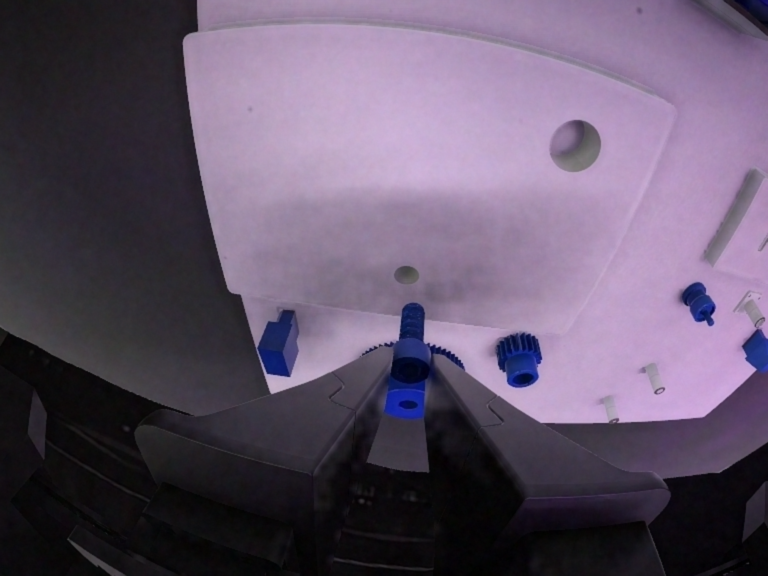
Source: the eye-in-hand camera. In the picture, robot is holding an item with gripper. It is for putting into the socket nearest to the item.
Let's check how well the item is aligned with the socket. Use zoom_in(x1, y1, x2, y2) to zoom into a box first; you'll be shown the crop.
zoom_in(350, 250, 500, 400)
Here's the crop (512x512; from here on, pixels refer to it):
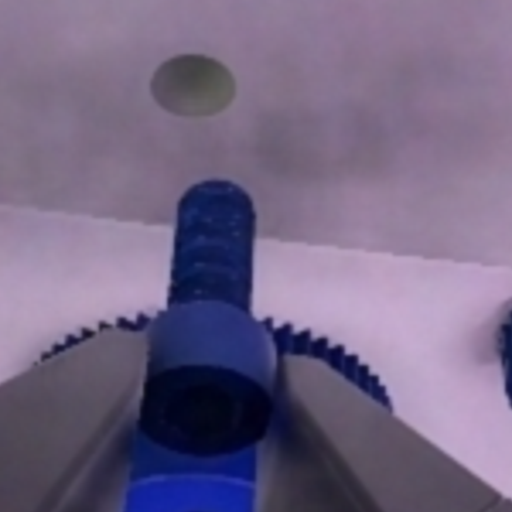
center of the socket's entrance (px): (193, 88)
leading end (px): (216, 209)
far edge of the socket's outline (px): (191, 119)
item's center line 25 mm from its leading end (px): (208, 384)
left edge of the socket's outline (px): (151, 86)
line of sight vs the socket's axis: 41.3°
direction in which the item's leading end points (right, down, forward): [0.09, -0.58, 0.81]
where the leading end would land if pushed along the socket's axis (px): (219, 147)
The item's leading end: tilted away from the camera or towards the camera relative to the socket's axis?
away
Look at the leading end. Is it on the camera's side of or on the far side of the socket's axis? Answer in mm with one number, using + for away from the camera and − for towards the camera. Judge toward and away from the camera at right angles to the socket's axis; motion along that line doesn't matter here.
8.5
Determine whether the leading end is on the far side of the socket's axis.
yes
